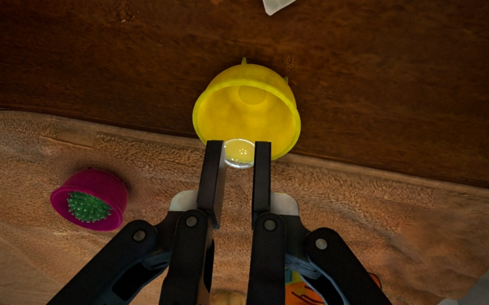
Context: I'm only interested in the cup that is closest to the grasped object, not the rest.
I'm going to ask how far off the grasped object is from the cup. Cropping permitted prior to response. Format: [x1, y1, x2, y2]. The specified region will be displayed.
[130, 30, 300, 200]
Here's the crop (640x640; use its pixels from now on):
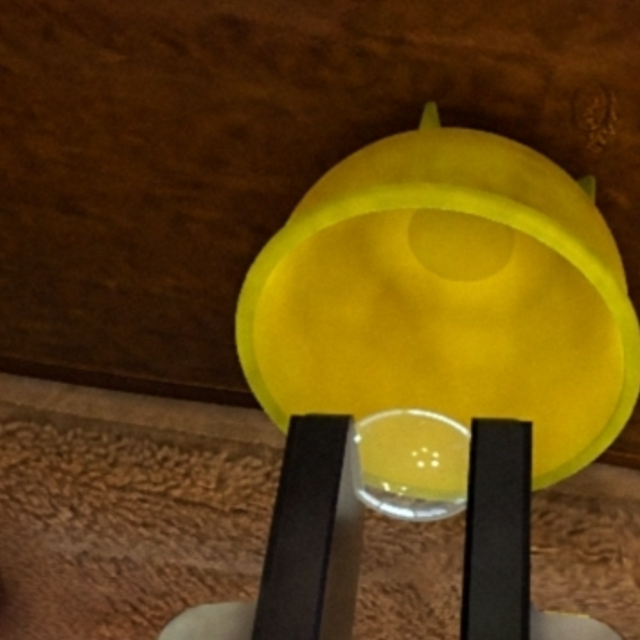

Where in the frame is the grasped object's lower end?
(415, 448)

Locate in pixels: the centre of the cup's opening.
(435, 367)

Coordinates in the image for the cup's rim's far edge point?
(410, 489)

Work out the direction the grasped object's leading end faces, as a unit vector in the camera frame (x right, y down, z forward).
[0.06, -0.77, 0.64]

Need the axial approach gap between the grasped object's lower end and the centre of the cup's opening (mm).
21.5 mm

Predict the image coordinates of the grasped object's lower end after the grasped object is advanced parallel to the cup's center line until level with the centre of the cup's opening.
(436, 342)

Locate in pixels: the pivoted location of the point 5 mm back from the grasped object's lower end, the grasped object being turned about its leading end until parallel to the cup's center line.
(409, 476)

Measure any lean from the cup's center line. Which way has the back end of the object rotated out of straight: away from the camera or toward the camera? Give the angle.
Away from the camera, 3.1°

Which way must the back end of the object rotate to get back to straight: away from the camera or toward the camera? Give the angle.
Toward the camera, 3.1°

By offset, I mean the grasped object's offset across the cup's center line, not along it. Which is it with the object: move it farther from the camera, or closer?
Move it farther from the camera, 4.9 mm.

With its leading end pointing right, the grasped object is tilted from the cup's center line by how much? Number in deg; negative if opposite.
-4.4

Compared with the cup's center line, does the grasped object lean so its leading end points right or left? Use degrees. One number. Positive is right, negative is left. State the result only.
-4.4
